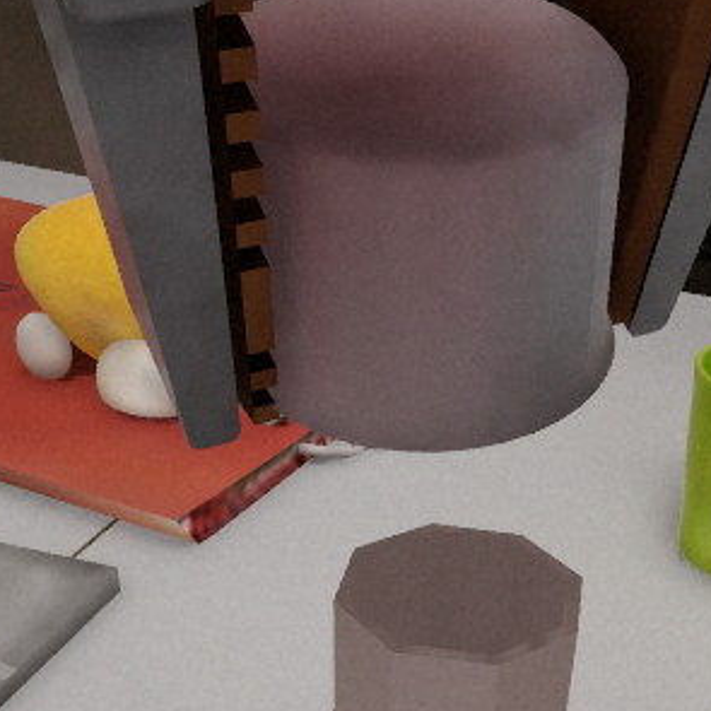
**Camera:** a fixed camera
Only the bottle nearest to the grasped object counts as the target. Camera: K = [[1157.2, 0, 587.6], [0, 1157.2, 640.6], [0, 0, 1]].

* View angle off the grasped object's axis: 56°
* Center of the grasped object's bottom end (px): [427, 329]
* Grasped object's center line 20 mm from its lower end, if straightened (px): [439, 68]
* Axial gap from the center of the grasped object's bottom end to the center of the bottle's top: 25.0 mm
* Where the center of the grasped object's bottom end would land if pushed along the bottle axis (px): [416, 579]
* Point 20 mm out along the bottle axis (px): [476, 394]
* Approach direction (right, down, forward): [-0.12, 0.80, 0.58]
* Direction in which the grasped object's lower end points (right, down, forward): [-0.07, 0.65, 0.75]

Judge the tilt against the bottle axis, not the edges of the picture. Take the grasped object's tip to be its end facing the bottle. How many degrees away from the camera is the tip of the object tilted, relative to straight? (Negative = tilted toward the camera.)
13°

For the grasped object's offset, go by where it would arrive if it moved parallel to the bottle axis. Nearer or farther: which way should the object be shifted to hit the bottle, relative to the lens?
Nearer

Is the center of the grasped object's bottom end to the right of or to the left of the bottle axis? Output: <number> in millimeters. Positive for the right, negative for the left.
-4.4

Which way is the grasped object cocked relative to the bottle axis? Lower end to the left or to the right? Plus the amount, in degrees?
Right, 4°

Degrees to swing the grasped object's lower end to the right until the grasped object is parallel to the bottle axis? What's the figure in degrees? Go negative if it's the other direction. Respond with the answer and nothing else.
-4
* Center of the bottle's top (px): [462, 588]
